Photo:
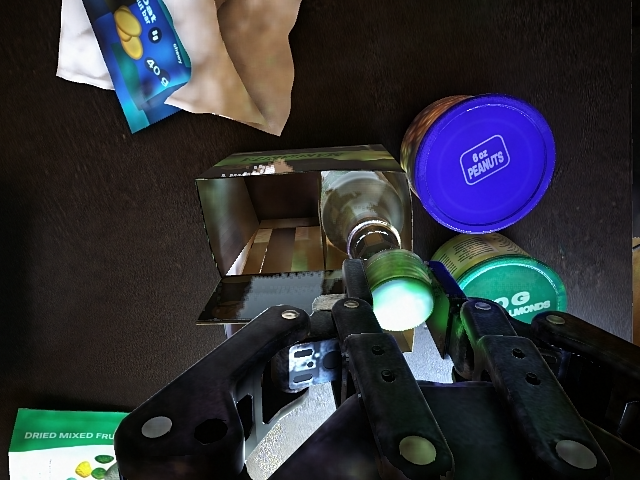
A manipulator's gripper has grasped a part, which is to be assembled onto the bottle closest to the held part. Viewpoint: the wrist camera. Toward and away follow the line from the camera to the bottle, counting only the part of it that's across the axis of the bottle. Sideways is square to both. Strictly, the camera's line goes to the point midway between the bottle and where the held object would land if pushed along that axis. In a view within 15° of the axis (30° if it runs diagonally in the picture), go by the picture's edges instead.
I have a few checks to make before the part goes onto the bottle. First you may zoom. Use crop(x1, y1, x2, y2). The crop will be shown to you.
crop(350, 190, 480, 320)
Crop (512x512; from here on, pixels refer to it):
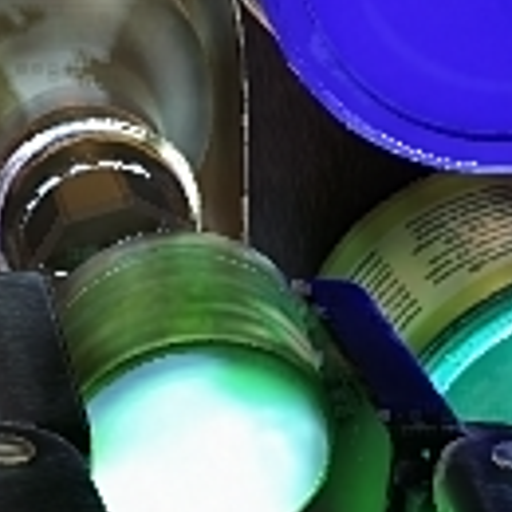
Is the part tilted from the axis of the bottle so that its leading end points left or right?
right
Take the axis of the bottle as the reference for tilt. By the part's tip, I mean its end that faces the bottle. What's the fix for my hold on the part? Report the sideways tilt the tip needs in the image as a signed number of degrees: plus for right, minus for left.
-6°
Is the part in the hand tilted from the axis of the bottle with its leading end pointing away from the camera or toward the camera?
toward
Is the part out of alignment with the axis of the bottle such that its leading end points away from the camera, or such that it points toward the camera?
toward
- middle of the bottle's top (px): (117, 283)
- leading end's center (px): (168, 336)
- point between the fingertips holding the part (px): (161, 364)
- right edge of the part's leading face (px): (295, 296)
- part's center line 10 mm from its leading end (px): (183, 400)
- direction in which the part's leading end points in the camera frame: [0.00, -0.53, 0.85]
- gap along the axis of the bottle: 1.64 cm
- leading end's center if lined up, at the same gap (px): (142, 347)
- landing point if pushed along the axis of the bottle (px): (141, 273)
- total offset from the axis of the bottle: 0.28 cm
